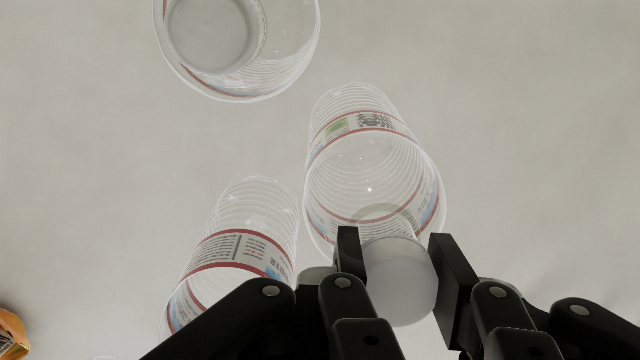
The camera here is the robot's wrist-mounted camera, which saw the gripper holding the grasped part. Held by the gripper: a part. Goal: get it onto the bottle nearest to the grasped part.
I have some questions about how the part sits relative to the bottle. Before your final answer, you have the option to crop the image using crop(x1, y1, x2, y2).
crop(330, 150, 500, 320)
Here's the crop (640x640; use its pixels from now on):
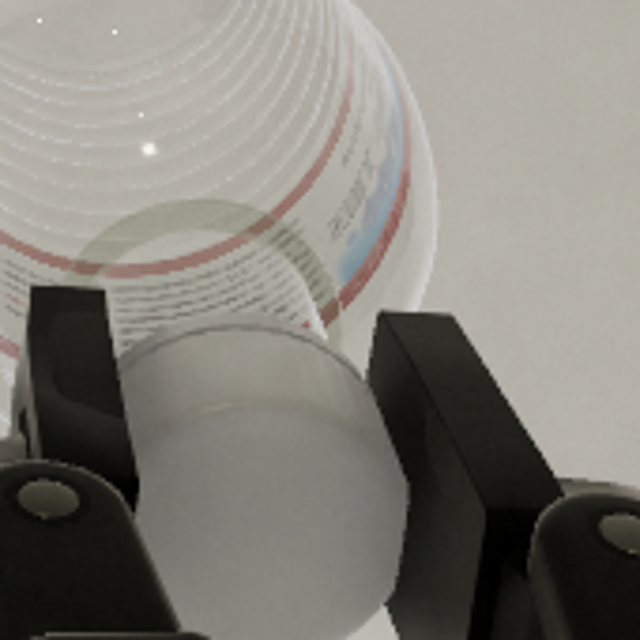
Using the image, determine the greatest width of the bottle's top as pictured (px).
296
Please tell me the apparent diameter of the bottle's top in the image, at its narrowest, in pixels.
258
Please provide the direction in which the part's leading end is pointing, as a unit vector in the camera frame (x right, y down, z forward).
[-0.01, -0.34, 0.94]
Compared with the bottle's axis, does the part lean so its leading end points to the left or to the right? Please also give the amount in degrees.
0°
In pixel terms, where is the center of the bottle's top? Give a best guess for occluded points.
(196, 338)
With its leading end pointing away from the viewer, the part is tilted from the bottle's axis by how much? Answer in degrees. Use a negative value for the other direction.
1
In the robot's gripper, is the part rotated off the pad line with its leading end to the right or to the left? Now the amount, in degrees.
1° left
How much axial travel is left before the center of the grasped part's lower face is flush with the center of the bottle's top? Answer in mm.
18.7 mm
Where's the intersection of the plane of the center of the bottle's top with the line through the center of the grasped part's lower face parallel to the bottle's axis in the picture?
(201, 353)
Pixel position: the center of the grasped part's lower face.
(227, 450)
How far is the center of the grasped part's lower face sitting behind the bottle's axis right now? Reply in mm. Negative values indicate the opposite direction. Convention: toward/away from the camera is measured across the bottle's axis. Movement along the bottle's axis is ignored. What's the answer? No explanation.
1.8
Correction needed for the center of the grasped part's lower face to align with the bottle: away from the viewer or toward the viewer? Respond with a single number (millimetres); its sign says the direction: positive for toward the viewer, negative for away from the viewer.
1.8
